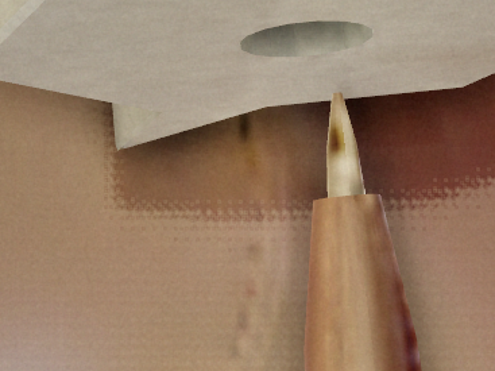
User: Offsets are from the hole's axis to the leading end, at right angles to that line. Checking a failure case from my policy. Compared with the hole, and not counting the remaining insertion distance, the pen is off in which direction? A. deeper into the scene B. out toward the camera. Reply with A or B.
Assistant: A

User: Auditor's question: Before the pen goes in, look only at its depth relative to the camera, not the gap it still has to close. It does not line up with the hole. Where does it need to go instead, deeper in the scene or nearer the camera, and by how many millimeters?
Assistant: Nearer the camera, 6.4 mm

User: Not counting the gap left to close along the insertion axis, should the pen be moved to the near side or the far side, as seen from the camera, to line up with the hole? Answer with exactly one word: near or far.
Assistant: near

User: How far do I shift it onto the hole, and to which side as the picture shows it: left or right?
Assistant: 2.0 mm to the left

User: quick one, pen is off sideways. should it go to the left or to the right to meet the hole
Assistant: to the left

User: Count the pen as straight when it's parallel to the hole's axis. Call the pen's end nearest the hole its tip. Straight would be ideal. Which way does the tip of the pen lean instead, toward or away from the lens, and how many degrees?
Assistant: Toward the lens, 4°

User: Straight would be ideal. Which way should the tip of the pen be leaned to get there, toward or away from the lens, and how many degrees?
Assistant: Away from the lens, 4°

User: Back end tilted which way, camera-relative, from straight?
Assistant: Away from the camera.
